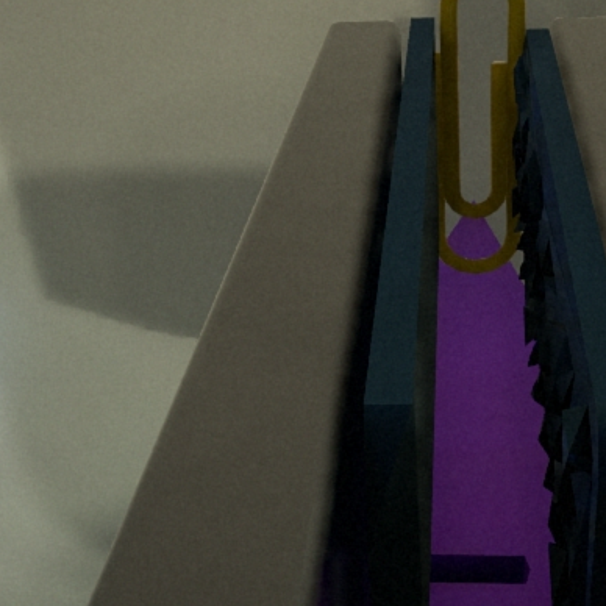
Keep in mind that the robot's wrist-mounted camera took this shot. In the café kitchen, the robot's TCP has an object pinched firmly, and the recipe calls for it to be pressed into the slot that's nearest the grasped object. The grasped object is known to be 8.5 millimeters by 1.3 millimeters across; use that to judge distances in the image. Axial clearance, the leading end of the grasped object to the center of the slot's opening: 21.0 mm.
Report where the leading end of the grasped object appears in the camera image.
[475, 273]

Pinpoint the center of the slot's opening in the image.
[474, 568]

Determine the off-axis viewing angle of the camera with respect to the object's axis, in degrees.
58 degrees

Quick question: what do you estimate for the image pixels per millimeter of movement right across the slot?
11.0

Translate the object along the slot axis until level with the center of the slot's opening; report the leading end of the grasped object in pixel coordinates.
[475, 432]

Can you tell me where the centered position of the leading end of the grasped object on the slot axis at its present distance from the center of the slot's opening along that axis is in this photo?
[474, 403]

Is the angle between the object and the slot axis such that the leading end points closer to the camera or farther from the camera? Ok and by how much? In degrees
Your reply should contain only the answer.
Closer, 6 degrees

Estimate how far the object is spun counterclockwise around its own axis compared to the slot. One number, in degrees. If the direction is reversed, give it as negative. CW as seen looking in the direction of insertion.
1

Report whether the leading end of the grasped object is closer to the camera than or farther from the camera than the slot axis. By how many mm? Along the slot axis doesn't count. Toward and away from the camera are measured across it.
Farther, 16.9 mm

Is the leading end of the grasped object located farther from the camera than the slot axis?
Yes

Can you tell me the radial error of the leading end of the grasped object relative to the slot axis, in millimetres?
16.9 mm
